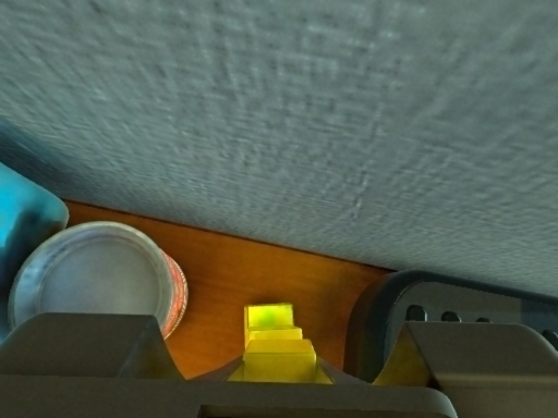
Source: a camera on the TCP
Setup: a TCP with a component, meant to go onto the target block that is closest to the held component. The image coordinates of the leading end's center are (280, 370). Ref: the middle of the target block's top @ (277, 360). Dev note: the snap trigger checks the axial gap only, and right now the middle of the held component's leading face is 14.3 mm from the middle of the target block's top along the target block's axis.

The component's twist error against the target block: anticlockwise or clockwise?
The twist error is clockwise.
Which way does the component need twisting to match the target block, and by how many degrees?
Counterclockwise, 2.5°
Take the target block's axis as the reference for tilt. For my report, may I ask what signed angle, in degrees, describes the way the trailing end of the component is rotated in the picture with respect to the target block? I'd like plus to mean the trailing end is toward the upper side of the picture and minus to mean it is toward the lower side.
-4.9°
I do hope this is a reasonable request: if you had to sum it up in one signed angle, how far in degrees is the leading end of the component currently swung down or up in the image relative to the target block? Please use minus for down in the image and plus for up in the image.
+4.9°
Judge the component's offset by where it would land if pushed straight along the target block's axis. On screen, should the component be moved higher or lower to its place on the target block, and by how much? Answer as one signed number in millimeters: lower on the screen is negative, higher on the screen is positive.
+2.3 mm
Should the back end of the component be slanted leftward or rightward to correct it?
It should be slanted rightward.
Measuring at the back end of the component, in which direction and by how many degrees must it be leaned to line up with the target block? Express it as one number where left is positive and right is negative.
-10.0°
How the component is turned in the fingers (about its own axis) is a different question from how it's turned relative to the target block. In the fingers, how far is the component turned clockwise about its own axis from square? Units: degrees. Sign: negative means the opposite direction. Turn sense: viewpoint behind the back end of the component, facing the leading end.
-1.3
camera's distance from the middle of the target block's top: 19.3 cm
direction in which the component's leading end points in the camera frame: [0.01, 0.19, 0.98]
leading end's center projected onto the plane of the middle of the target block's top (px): (275, 365)
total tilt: 11.2°
